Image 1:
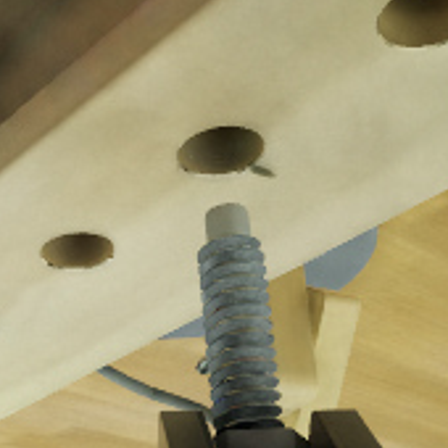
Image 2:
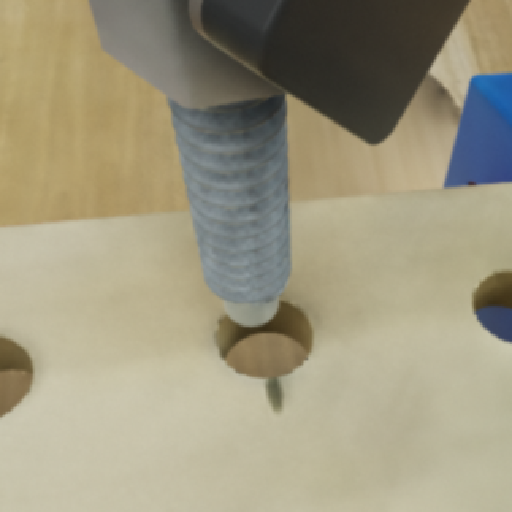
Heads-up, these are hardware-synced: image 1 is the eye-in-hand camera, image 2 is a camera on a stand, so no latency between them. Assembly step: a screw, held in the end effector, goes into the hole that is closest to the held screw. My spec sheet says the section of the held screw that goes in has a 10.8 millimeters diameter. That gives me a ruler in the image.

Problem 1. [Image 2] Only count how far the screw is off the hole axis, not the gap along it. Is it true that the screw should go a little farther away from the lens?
Yes
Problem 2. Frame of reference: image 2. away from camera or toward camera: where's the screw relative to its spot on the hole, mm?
toward camera, 1.6 mm
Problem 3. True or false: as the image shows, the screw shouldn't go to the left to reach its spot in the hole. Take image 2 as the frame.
True
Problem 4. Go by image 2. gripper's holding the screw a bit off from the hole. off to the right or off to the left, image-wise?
to the left
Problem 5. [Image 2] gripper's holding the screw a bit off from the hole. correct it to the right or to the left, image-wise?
to the right
